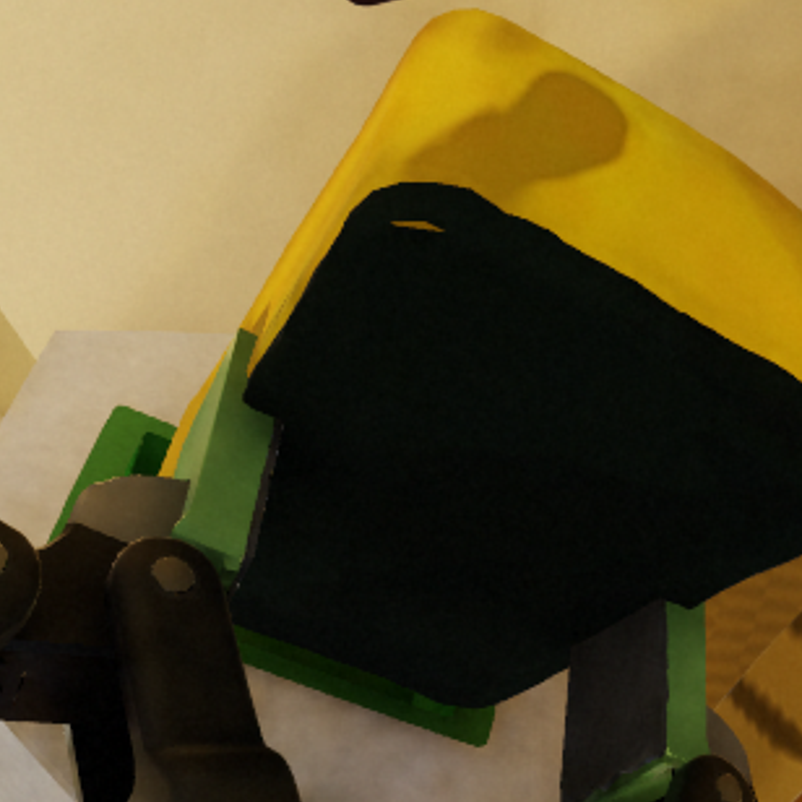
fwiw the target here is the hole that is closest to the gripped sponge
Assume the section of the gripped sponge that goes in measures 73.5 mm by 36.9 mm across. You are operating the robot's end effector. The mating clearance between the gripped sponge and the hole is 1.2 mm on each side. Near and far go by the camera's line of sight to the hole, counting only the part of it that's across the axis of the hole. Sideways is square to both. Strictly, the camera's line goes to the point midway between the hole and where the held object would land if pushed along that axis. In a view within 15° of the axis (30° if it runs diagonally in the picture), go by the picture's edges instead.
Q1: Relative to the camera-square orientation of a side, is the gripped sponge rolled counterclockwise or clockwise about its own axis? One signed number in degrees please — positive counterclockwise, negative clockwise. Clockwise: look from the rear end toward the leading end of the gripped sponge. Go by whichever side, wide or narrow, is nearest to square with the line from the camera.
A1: 28

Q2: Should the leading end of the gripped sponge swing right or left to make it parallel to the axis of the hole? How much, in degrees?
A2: Right, 6 degrees

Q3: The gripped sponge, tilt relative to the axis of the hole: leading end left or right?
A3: Left

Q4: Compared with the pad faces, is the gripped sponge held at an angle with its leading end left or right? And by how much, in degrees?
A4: 0 degrees

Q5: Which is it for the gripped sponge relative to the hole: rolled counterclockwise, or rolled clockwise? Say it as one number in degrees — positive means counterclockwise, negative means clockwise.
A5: 1

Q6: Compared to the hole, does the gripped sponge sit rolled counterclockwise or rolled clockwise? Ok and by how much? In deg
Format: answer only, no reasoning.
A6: Counterclockwise, 1 degree

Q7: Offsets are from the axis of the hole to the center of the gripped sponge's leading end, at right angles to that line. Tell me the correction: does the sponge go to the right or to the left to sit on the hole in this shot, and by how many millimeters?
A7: To the left, 4.8 millimeters

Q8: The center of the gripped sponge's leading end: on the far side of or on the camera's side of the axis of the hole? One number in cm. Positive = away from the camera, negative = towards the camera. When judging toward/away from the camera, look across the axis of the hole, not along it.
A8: -0.01

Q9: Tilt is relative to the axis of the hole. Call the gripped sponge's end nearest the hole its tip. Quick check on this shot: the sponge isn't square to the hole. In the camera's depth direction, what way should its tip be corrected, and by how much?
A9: Toward the camera, 10°

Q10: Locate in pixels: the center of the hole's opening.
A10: (294, 571)

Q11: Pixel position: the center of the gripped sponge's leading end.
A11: (327, 568)

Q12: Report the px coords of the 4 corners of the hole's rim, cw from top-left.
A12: (143, 428), (475, 565), (457, 721), (78, 579)

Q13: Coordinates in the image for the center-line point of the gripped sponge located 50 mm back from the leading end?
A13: (454, 452)

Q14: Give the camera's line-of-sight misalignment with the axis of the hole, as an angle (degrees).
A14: 39 degrees

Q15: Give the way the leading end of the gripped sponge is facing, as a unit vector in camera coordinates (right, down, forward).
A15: [-0.46, 0.34, 0.82]

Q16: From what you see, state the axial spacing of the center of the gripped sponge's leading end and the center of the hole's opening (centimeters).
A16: 0.62 cm

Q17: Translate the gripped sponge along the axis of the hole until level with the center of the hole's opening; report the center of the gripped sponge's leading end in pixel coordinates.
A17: (315, 585)
